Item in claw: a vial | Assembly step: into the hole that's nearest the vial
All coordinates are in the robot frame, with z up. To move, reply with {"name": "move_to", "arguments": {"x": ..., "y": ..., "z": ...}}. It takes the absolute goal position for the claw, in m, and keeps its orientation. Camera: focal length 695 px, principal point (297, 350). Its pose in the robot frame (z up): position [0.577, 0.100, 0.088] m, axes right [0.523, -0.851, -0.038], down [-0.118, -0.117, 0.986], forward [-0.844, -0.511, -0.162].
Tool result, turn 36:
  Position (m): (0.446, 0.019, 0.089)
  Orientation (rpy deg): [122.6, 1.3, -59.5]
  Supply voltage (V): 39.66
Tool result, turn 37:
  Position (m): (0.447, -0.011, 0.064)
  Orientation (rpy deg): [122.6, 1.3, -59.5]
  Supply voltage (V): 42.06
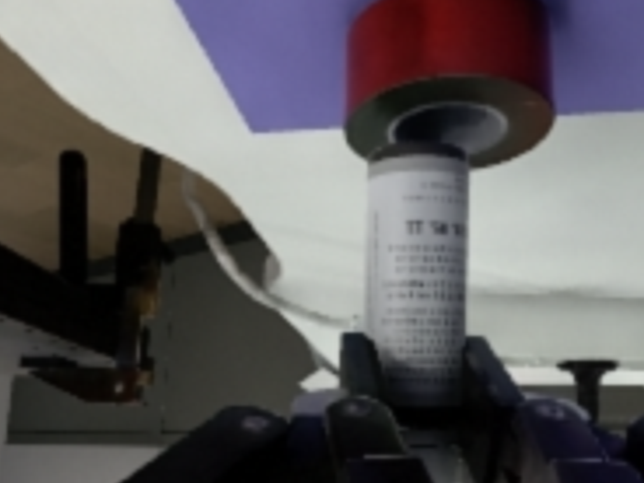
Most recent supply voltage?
42.06 V

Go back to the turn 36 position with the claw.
{"name": "move_to", "arguments": {"x": 0.446, "y": 0.019, "z": 0.089}}
